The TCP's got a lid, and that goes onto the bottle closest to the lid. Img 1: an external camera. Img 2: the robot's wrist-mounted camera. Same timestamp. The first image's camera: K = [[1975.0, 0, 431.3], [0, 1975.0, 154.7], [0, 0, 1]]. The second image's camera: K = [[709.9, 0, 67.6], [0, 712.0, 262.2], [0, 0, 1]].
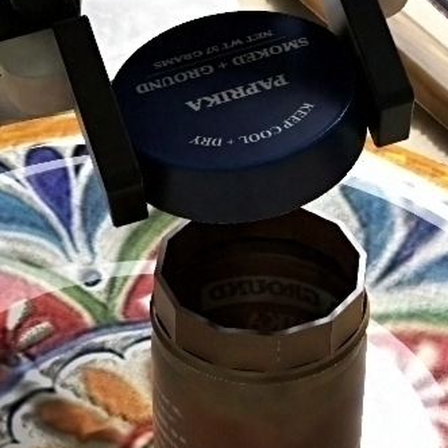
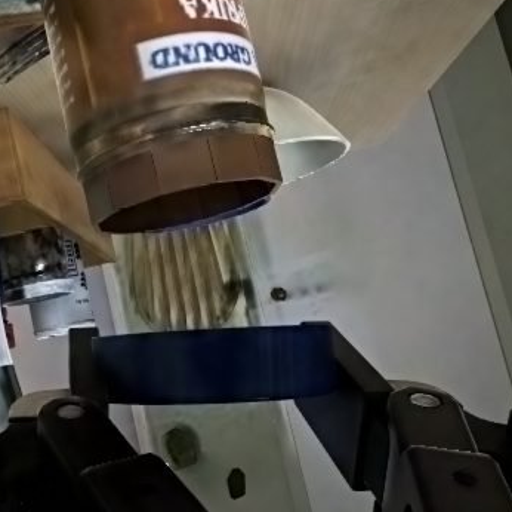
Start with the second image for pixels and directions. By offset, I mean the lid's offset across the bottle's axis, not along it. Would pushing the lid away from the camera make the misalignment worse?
No
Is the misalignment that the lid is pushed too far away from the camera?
No
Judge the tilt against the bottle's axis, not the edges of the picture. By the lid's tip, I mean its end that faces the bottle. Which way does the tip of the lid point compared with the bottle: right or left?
Right
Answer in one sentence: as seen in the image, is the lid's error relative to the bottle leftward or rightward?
Its error is leftward.
